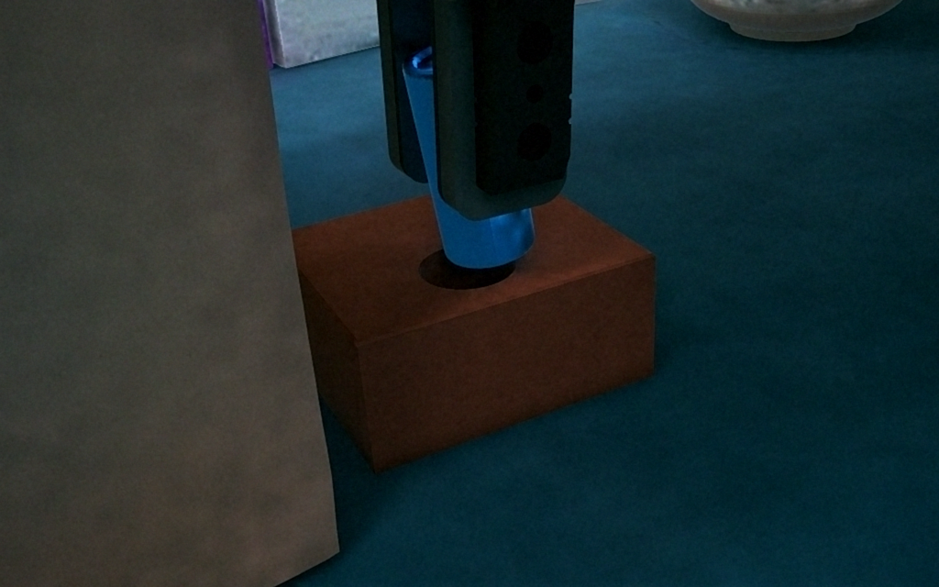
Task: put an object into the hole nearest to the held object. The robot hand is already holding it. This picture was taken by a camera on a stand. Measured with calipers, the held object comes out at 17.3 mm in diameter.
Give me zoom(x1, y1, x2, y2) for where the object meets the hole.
zoom(370, 130, 640, 400)
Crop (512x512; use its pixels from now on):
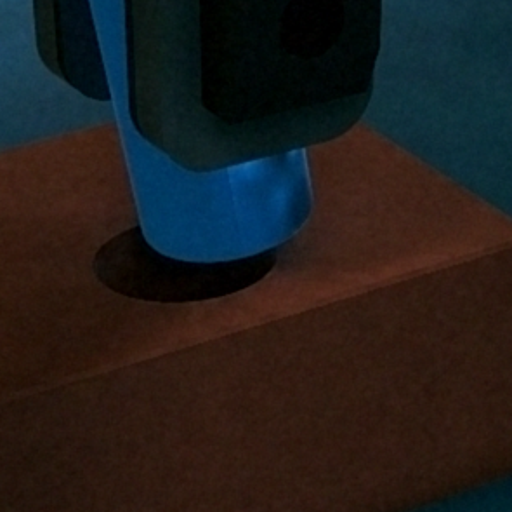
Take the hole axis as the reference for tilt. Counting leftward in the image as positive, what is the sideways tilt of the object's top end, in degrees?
7°
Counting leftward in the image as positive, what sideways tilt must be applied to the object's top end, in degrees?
-7°
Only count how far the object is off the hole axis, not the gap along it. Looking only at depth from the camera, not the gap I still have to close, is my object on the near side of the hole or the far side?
It's on the far side.
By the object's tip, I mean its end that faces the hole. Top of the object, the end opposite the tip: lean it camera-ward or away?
Away
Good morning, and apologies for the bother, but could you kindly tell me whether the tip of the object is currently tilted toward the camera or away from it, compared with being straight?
Away
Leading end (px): (228, 217)
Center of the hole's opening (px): (185, 257)
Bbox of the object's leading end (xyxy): [143, 172, 313, 264]
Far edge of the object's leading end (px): (223, 174)
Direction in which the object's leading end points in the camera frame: [0.18, 0.82, 0.54]
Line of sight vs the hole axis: 63°
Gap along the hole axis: 0.0027 m
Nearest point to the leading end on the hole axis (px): (183, 233)
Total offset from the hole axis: 0.0054 m
